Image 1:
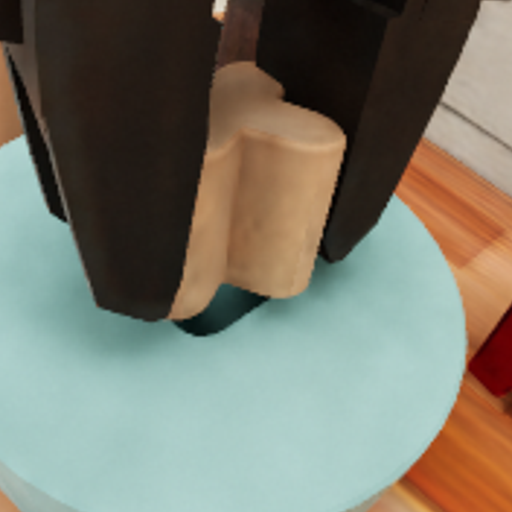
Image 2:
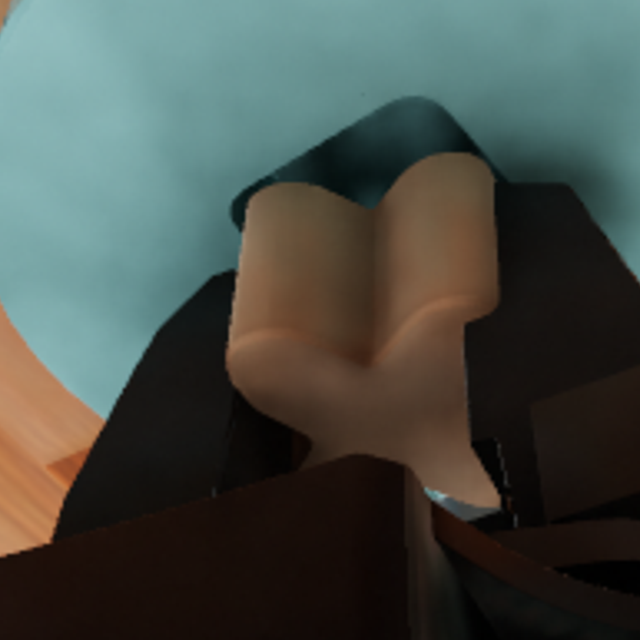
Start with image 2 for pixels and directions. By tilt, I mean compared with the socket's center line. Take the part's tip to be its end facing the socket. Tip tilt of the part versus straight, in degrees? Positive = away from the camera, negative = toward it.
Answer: +5°
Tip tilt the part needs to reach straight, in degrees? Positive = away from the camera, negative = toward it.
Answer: -5°
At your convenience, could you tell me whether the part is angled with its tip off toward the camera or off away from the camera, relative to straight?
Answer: Away
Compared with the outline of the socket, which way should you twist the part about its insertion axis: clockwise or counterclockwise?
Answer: Twist it counterclockwise.
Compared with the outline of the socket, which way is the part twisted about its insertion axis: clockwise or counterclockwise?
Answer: It's twisted clockwise.
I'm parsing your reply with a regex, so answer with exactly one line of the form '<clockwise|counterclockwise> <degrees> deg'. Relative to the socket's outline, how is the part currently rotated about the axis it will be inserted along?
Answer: clockwise 23 deg
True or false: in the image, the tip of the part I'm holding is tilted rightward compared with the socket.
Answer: True
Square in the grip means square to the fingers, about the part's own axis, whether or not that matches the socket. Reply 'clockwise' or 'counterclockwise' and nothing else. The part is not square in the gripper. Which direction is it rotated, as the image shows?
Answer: clockwise
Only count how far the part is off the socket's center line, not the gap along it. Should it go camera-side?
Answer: Yes.
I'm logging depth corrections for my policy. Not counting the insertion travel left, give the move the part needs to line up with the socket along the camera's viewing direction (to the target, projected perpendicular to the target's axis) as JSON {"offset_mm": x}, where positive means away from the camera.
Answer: {"offset_mm": -2.8}
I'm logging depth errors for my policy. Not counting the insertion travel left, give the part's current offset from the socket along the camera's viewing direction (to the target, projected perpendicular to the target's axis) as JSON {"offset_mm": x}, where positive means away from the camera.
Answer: {"offset_mm": 2.8}
